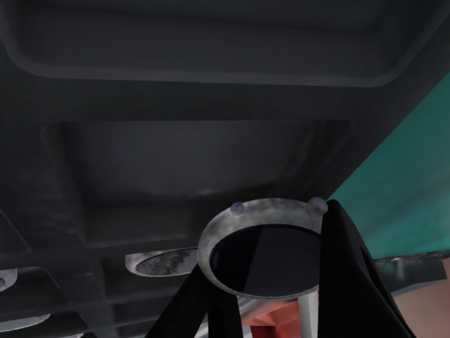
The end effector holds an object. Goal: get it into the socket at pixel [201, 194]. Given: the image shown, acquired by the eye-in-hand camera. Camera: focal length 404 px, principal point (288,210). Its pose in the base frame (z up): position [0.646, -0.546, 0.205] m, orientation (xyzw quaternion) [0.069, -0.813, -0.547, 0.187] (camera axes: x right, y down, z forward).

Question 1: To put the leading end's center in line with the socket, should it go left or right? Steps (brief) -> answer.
Leading end at (273,244), socket at (201,194)
Gap along the axis ≈ 10.2 mm
Pushed straight in, it lands at (266,214)
Its miss has a component of 58.9 px right
Scale that way ≈ 3.45 px/mm
Offset = 58.9 / 3.45 = 17.1 mm
Answer: left
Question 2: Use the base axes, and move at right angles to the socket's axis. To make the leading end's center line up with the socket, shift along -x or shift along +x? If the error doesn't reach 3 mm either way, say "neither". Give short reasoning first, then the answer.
Move right ≈ -17.1 mm, along [-0.96, -0.28, 0.00]
Move farther from the camera ≈ -24.8 mm, along [-0.28, 0.96, 0.00]
x: -17.1 × -0.96 + -24.8 × -0.28 = 23.4 mm
Answer: +x
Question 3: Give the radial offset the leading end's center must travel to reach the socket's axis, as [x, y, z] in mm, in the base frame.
[23.3, -19.0, 0.0]
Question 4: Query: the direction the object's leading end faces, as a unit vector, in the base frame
[-0.28, 0.30, -0.91]
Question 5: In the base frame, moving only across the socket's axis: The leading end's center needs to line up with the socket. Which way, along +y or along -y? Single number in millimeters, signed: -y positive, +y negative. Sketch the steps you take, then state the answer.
Move right ≈ -17.1 mm, along [-0.96, -0.28, 0.00]
Move farther from the camera ≈ -24.8 mm, along [-0.28, 0.96, 0.00]
y: -17.1 × -0.28 + -24.8 × 0.96 = -19.0 mm
Answer: 19.0
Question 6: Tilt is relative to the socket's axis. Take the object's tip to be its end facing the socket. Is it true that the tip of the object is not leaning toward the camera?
Yes
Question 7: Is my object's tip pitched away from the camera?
Yes.
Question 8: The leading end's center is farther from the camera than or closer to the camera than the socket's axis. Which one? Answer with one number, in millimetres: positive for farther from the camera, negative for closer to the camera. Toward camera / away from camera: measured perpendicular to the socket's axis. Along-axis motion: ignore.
24.8
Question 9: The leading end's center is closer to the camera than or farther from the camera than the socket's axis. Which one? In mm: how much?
24.8 mm farther
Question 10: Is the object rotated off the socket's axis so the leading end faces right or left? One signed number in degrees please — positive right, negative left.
11
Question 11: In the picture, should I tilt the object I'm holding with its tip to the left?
Yes
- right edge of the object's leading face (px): (343,239)
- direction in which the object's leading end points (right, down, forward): [-0.05, -0.74, 0.67]
